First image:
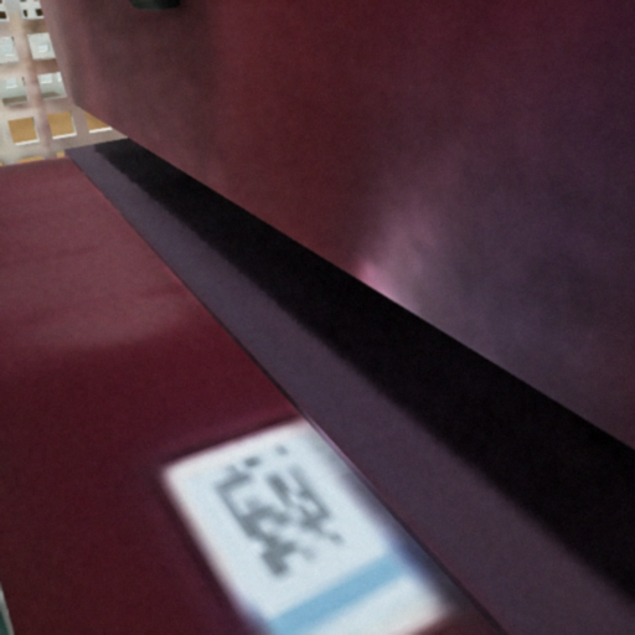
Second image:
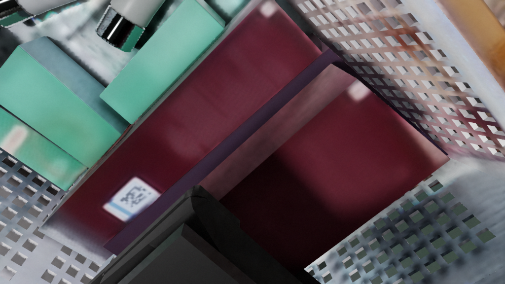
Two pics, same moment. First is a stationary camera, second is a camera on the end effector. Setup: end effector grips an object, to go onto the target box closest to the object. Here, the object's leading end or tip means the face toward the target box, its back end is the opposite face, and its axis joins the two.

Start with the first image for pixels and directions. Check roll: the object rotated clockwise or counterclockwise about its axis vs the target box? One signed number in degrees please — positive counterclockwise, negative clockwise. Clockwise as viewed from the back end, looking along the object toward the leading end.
+1
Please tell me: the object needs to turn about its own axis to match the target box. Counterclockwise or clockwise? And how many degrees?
Clockwise, 1°
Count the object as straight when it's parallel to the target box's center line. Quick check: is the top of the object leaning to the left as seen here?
Yes.
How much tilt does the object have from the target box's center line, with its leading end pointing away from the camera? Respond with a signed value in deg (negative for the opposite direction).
+1
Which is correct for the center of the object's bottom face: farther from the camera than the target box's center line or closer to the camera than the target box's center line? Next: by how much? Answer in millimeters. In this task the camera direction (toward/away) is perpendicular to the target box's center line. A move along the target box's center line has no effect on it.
Closer, 1.9 mm
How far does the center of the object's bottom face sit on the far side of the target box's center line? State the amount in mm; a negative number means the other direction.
-1.9
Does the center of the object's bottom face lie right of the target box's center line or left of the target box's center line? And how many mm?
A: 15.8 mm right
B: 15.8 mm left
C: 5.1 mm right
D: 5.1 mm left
C
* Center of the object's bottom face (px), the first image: [342, 147]
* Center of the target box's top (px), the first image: [315, 255]
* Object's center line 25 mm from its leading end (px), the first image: [328, 4]
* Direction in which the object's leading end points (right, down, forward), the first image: [0.12, 0.85, 0.51]
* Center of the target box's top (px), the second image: [236, 181]
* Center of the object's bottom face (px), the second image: [234, 209]
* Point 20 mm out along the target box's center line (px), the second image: [235, 198]
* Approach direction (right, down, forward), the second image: [-0.03, -0.43, 0.90]
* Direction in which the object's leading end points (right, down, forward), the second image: [0.00, -0.32, 0.95]
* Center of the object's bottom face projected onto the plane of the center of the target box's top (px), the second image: [235, 188]
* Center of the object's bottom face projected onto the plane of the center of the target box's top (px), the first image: [339, 259]
